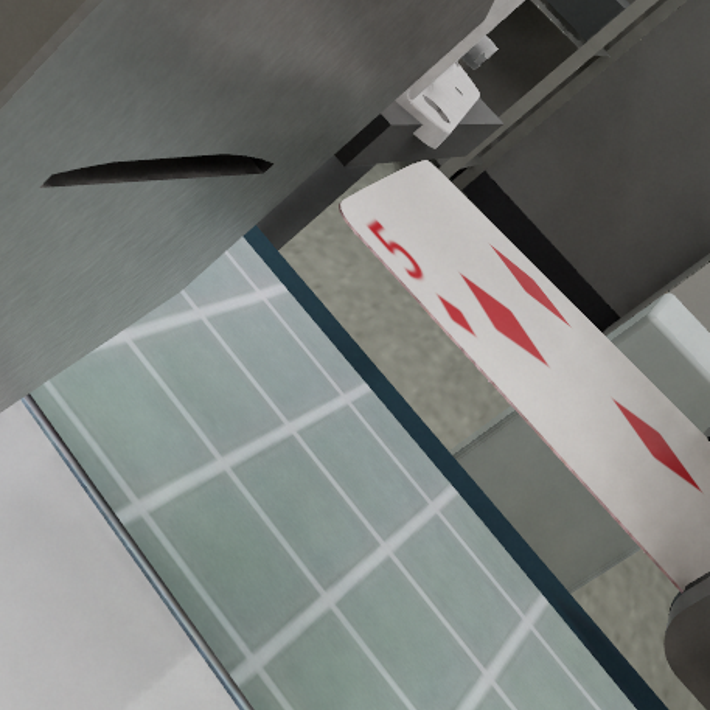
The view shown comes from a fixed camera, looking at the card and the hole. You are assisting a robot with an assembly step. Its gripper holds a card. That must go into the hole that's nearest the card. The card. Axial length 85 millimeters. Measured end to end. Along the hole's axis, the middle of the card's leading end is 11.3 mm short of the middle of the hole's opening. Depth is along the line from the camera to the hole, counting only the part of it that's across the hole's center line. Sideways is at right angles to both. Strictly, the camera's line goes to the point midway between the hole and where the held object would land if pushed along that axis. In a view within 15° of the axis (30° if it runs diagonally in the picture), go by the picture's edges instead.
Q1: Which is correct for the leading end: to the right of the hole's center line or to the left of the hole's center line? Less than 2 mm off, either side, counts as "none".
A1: Right
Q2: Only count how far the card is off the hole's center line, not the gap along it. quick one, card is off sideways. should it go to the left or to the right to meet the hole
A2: to the left
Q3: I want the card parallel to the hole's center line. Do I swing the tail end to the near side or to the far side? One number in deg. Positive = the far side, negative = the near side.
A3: -6
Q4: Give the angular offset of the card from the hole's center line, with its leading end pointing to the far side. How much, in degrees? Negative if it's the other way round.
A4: -6
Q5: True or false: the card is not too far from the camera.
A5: False
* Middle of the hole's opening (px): [180, 167]
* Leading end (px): [390, 176]
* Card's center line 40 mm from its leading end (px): [633, 429]
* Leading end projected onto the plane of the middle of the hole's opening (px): [330, 107]
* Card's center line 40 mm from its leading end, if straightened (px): [624, 441]
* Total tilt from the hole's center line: 7 deg
